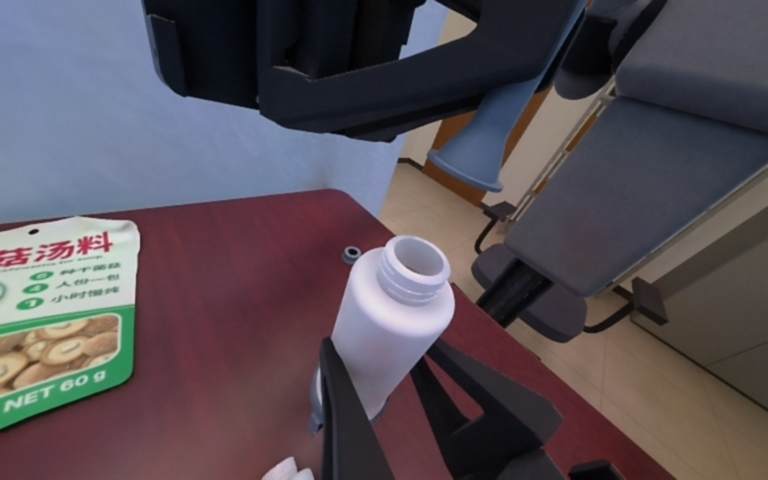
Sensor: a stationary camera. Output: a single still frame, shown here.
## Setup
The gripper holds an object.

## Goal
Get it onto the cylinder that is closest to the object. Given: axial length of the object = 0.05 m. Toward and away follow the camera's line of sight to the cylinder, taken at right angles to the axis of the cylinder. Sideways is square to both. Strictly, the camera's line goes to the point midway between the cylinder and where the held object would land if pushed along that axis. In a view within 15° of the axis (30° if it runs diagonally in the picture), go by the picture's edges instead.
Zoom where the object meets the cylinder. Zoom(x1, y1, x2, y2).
zoom(200, 40, 570, 410)
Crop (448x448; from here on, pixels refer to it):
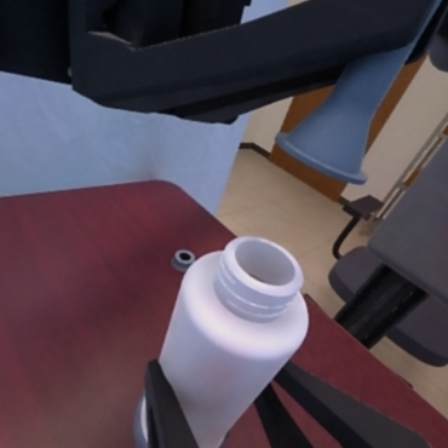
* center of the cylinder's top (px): (265, 261)
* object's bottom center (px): (319, 159)
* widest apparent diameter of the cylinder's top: 86 px
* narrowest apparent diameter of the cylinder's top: 49 px
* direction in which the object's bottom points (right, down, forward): [-0.35, 0.76, 0.55]
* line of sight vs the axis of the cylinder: 55 degrees
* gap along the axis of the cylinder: 32.1 mm
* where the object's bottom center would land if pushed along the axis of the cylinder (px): (266, 260)
